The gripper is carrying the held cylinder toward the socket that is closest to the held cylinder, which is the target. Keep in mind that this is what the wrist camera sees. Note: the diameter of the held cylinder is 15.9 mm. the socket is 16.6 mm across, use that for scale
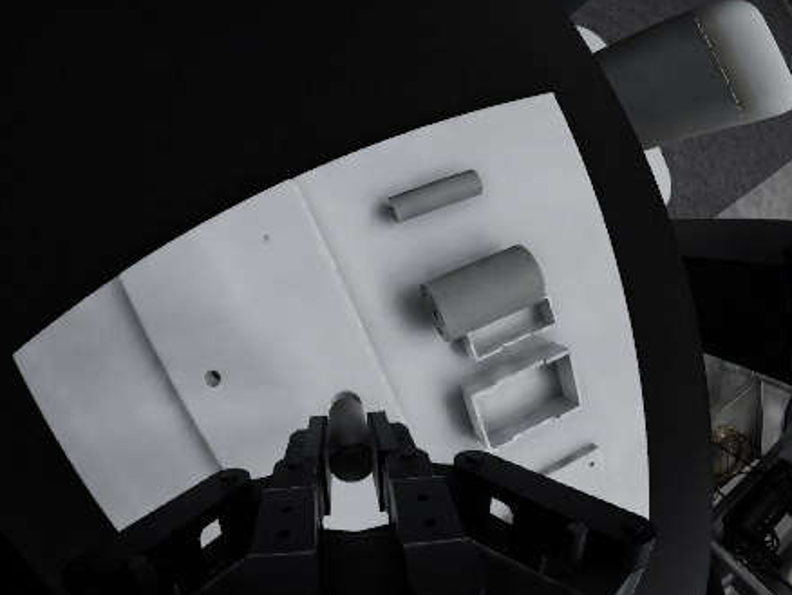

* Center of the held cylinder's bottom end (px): (346,414)
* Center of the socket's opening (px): (345,406)
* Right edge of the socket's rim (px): (361,404)
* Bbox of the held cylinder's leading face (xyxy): [328, 397, 363, 430]
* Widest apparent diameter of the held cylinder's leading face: 35 px
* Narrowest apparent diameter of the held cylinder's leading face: 33 px
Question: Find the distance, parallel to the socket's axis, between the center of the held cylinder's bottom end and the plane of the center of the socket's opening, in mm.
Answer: Unclear from this far: about 23 to 46 mm. A closer look would settle it.
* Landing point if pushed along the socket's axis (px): (344,393)
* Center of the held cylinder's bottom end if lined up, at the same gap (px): (348,428)
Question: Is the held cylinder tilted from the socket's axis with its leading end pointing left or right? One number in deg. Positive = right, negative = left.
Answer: 0
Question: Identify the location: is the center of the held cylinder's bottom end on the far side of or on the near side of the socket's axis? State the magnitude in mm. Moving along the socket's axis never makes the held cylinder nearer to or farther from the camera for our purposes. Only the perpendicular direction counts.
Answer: Near side, 7.4 mm
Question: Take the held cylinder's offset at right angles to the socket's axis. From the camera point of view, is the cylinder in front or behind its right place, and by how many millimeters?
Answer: In front, 7.4 mm
